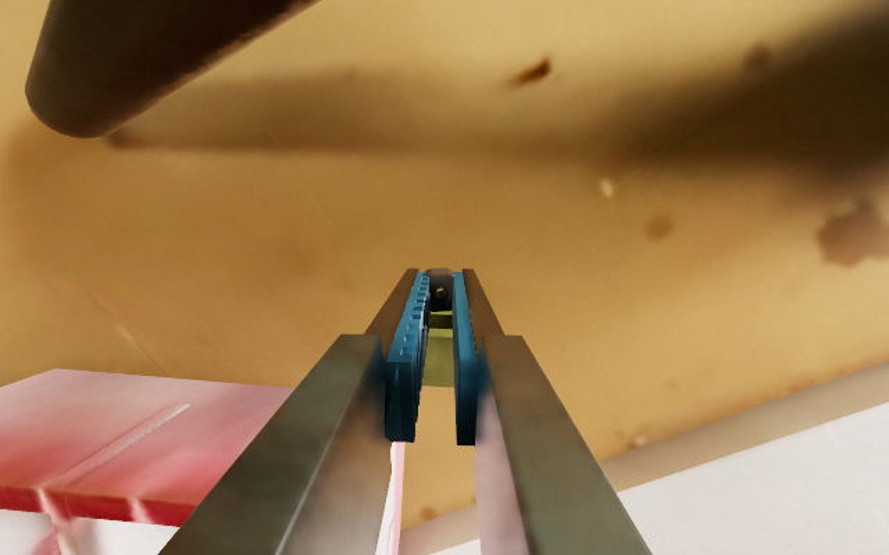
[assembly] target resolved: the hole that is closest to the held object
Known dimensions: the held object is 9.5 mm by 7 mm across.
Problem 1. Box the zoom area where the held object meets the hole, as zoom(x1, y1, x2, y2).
zoom(350, 230, 490, 370)
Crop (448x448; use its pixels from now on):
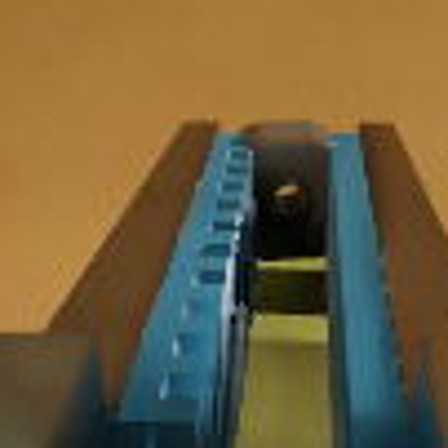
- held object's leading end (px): [287, 246]
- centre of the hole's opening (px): [284, 290]
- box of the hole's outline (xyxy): [235, 265, 330, 317]
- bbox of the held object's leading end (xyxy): [240, 230, 337, 265]
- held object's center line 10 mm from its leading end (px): [287, 154]
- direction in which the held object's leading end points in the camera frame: [0.00, 0.94, 0.33]
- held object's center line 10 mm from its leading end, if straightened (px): [289, 164]
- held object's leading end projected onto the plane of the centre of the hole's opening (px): [285, 331]
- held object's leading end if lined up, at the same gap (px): [286, 208]

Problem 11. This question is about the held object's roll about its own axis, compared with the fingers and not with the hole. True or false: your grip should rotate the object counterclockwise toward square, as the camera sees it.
False

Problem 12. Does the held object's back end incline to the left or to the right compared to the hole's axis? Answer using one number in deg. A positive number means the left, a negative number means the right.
1

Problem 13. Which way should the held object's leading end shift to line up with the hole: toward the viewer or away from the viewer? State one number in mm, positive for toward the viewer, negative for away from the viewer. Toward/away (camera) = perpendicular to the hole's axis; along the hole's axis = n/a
-6.6

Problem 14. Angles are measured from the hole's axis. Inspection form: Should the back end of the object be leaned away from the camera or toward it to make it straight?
The back end should be leaned 13° toward the camera.

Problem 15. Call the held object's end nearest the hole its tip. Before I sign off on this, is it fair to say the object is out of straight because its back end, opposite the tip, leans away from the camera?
Yes

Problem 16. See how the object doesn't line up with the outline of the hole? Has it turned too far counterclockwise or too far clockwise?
counterclockwise

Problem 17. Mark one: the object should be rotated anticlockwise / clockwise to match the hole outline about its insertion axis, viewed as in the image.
clockwise
